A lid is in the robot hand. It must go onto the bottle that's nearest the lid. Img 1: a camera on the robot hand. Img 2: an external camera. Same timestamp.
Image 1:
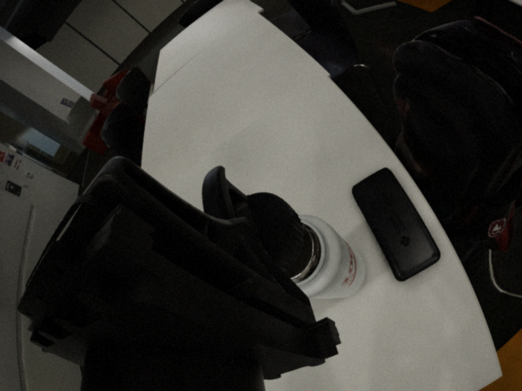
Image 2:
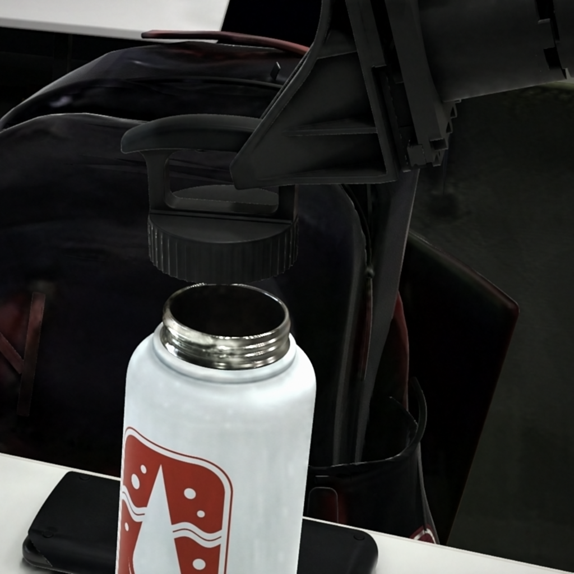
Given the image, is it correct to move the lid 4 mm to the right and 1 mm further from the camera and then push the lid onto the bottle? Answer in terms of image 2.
Not yet. Swing the lid's tail end 4° to the right, pivoting on its leading end. Then make that move, and guide it straight on.
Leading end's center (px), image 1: (265, 240)
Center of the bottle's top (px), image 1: (284, 249)
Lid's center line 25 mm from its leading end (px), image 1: (248, 230)
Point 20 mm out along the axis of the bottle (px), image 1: (273, 245)
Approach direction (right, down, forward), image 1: [0.51, 0.37, 0.78]
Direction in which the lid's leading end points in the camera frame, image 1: [0.52, 0.43, 0.74]
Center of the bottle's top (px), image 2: (227, 309)
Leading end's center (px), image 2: (223, 254)
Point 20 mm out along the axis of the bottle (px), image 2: (230, 270)
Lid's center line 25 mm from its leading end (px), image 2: (223, 204)
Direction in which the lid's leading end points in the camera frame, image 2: [-0.01, 0.91, 0.42]
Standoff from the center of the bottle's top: 29 mm
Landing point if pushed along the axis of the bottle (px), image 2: (219, 309)
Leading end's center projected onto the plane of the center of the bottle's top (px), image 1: (281, 246)
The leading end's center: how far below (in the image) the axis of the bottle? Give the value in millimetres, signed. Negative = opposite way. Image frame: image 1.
-1
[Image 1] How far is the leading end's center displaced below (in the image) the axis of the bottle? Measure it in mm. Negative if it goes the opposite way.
-1
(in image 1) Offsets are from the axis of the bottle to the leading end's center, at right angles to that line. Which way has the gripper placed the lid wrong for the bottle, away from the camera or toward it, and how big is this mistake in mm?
Away from the camera, 4 mm.
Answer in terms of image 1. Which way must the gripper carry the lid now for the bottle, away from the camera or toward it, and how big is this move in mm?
Toward the camera, 4 mm.
